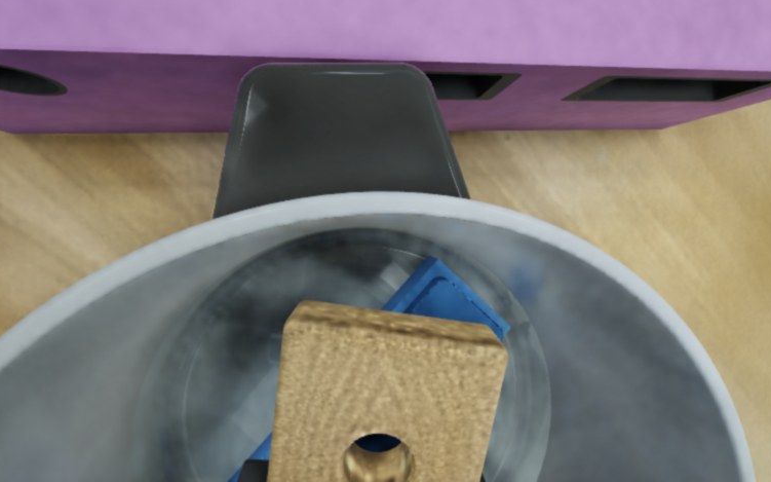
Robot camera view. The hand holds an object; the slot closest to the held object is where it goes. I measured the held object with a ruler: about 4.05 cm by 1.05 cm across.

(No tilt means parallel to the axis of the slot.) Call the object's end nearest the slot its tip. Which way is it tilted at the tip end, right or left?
right

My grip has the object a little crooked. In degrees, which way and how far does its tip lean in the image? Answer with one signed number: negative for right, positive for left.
-12°

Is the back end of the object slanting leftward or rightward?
It slants leftward.

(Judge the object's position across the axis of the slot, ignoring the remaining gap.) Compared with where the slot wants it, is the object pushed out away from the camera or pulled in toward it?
Pulled in

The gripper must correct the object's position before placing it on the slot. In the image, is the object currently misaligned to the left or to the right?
To the left

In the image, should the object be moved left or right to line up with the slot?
Right

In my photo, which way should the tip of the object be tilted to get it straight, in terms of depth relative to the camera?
Away from the camera

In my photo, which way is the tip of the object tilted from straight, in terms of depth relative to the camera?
Toward the camera
